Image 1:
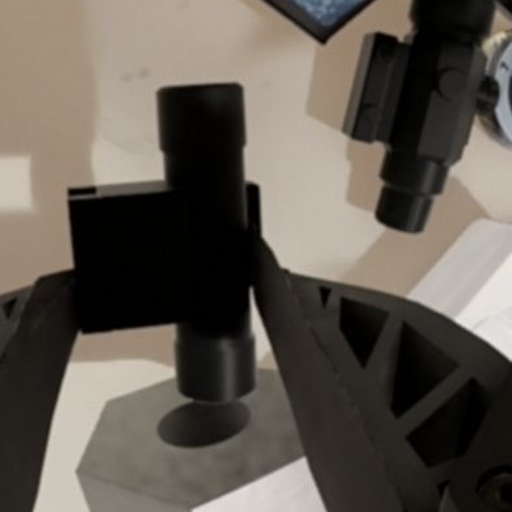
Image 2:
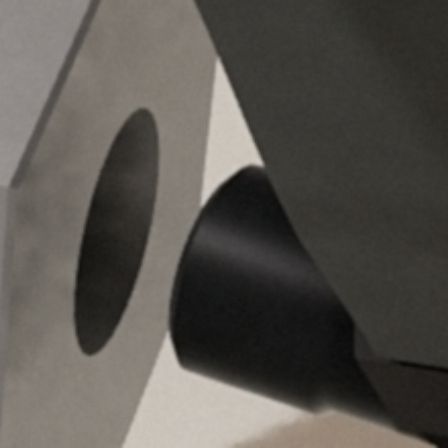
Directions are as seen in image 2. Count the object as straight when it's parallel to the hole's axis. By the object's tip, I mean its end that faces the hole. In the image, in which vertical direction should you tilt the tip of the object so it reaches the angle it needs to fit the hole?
Down
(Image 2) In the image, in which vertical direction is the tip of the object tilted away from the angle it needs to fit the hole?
Up
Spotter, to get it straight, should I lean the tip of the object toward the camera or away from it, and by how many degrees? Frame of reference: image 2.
Toward the camera, 6°
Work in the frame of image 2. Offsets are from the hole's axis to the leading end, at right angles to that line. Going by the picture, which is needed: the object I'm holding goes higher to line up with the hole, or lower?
higher
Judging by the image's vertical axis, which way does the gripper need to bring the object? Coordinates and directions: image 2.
Up
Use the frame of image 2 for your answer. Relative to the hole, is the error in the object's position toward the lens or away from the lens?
Toward the lens
